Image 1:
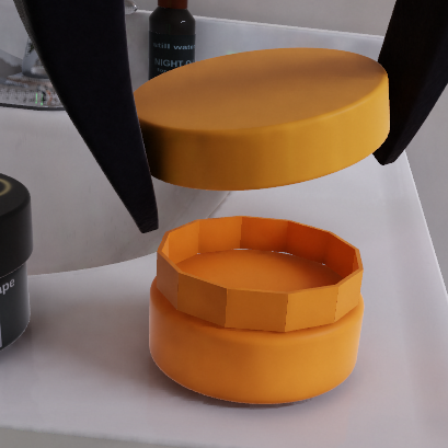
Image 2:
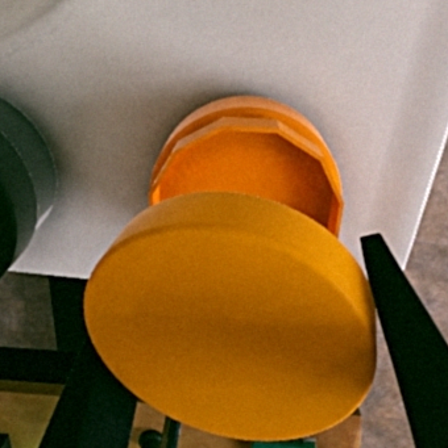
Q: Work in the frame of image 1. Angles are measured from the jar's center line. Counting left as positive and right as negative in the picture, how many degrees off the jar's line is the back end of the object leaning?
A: 11°
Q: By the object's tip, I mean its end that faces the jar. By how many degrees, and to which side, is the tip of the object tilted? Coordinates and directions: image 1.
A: 11° to the right
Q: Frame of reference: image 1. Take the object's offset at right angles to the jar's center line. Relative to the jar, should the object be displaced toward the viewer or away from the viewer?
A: Away from the viewer
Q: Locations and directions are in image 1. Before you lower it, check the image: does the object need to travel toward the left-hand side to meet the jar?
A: No
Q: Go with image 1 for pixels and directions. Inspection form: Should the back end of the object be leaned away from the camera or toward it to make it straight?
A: The back end should be leaned 7° away from the camera.
